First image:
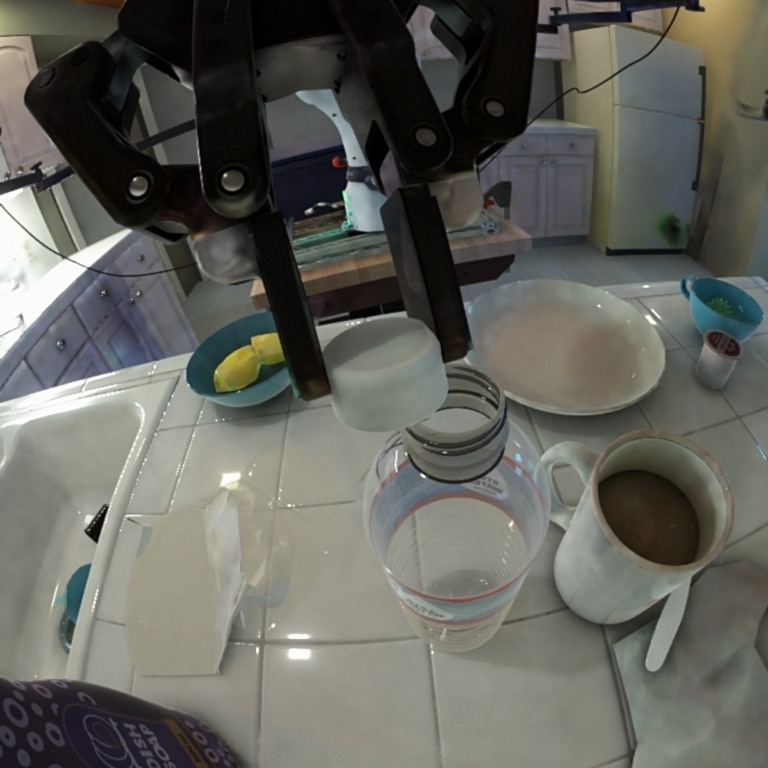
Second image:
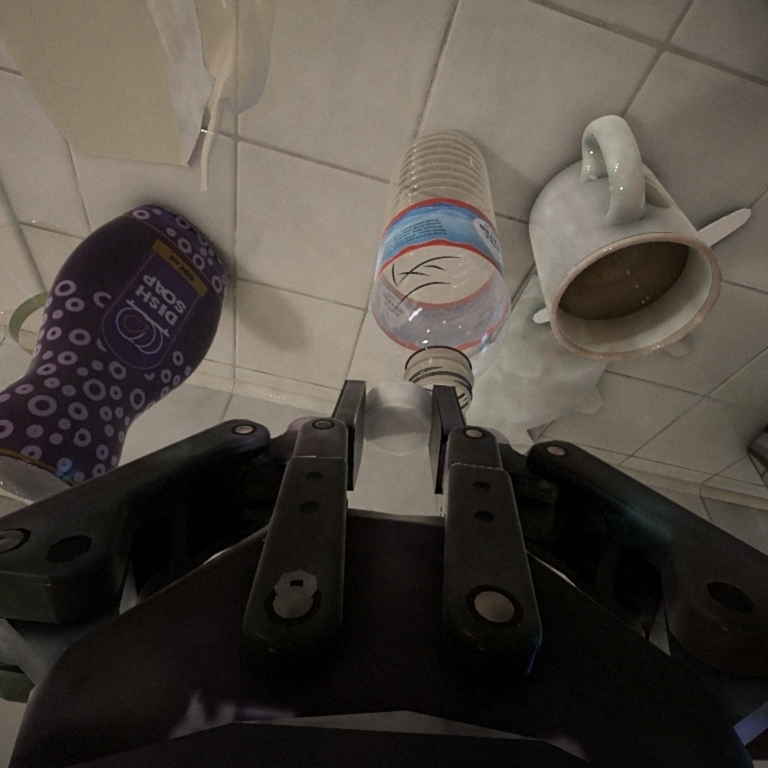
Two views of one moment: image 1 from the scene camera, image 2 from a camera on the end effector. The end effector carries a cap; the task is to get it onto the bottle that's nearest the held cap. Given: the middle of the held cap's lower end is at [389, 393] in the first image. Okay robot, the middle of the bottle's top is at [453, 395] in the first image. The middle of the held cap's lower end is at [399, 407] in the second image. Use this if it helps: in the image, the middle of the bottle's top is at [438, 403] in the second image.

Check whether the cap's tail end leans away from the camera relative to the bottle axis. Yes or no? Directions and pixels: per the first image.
yes
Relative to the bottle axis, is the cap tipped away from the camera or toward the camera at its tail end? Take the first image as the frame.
away
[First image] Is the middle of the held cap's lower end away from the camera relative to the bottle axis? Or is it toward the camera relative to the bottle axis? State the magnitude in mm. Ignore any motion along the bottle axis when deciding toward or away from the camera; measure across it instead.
toward, 1.7 mm
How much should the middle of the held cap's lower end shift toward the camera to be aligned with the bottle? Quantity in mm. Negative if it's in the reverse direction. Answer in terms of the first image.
-1.7
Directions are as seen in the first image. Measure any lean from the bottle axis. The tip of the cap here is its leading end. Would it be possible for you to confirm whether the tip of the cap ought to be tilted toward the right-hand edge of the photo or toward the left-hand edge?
It ought to be tilted toward the left-hand edge.
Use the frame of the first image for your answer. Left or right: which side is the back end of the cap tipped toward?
Left
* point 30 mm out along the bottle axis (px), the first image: [446, 279]
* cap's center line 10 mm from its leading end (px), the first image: [381, 354]
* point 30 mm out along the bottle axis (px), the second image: [437, 473]
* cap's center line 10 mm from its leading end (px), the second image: [398, 426]
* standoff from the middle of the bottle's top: 4.9 mm
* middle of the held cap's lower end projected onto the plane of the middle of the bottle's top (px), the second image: [400, 396]
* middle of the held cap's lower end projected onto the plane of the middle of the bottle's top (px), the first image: [393, 408]
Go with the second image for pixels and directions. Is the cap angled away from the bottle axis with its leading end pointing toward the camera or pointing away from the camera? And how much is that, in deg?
away, 8°
